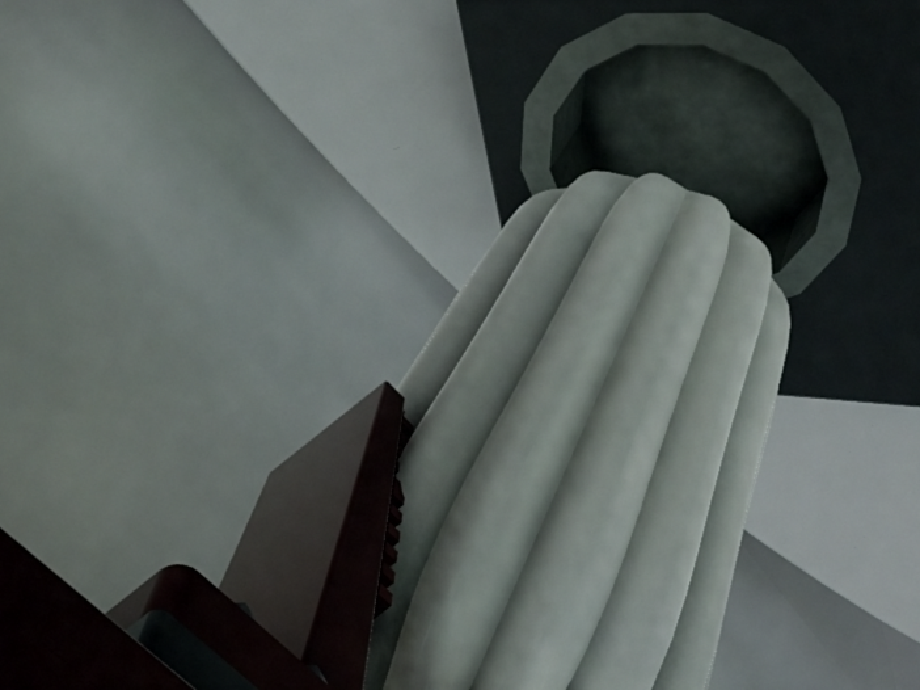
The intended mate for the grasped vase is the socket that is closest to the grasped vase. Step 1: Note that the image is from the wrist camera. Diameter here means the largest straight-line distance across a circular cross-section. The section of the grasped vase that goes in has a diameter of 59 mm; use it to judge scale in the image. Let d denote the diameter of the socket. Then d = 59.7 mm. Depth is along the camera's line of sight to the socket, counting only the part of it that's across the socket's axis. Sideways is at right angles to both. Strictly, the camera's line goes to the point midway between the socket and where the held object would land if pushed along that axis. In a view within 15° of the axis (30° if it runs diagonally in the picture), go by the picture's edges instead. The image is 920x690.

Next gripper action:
Tilt the grasped vase's rear end 4° nearer to the camera, pivoting on its leading end. Shift the grasped vase 2.5 mm to the left and 4.5 mm nearer to the camera. Then push it straight in.
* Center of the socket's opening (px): [684, 173]
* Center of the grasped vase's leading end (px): [652, 270]
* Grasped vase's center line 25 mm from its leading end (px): [614, 357]
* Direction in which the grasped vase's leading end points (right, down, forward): [0.28, -0.56, 0.78]
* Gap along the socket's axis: 28.4 mm
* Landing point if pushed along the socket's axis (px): [687, 195]
